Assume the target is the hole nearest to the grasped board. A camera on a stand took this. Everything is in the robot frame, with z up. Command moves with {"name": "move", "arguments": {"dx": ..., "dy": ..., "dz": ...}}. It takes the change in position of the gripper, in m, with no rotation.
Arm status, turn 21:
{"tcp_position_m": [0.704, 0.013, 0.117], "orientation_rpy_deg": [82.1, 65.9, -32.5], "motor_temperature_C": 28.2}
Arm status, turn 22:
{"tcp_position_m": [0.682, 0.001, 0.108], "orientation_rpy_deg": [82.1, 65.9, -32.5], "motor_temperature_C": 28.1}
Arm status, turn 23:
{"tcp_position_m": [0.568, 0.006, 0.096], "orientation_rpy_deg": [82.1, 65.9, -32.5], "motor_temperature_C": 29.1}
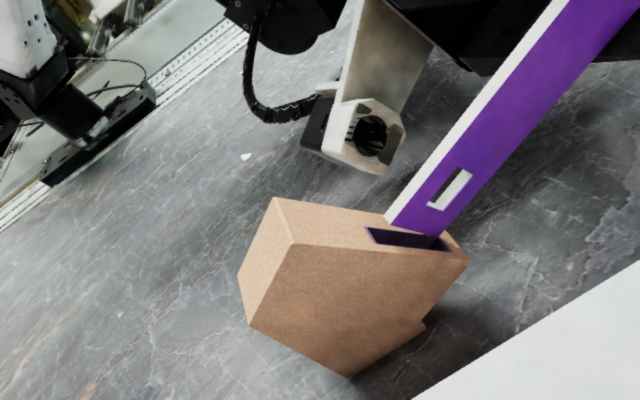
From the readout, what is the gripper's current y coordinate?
0.006
